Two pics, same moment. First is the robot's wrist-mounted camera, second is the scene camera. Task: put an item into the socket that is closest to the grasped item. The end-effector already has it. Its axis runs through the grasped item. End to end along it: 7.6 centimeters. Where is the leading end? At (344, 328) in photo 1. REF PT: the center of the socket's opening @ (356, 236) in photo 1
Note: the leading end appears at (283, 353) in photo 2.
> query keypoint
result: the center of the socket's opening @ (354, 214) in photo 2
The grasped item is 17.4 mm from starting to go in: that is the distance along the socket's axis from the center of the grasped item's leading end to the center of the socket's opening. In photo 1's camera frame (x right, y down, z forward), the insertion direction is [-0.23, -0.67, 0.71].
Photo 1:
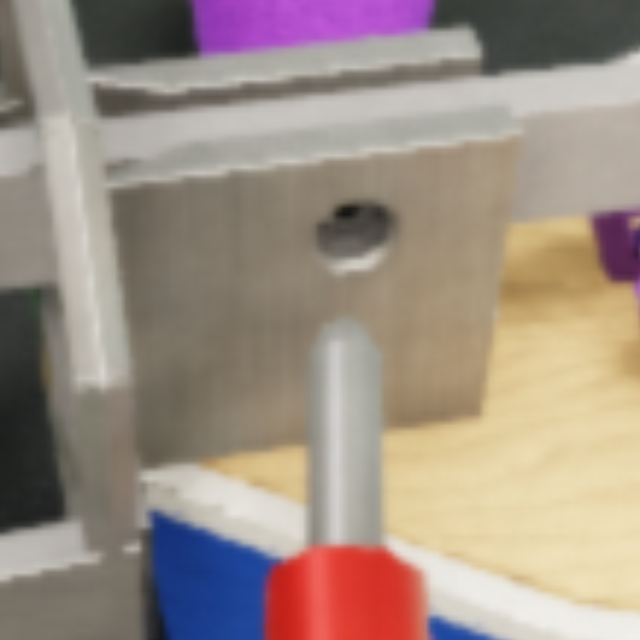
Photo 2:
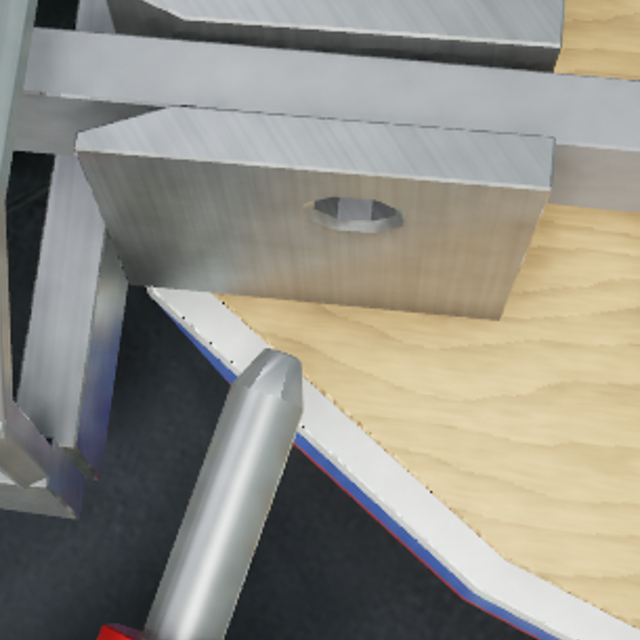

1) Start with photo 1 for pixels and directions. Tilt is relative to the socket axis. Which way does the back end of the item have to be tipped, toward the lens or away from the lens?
Toward the lens
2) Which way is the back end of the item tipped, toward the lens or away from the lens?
Away from the lens
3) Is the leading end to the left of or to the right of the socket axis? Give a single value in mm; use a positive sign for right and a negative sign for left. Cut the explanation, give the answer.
-4.9
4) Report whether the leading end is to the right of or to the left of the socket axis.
left
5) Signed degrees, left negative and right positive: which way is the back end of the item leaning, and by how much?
-14°
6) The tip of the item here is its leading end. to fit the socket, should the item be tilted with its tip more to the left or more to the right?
left
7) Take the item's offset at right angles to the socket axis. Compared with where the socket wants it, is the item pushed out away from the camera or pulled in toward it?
Pulled in
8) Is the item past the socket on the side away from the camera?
No
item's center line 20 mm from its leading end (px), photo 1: (345, 476)
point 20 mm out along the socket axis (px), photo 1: (398, 353)
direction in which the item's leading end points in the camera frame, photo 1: [0.00, -0.75, 0.66]
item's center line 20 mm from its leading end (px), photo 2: (220, 530)
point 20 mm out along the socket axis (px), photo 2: (335, 388)
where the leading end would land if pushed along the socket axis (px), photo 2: (301, 201)
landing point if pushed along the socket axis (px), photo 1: (310, 226)
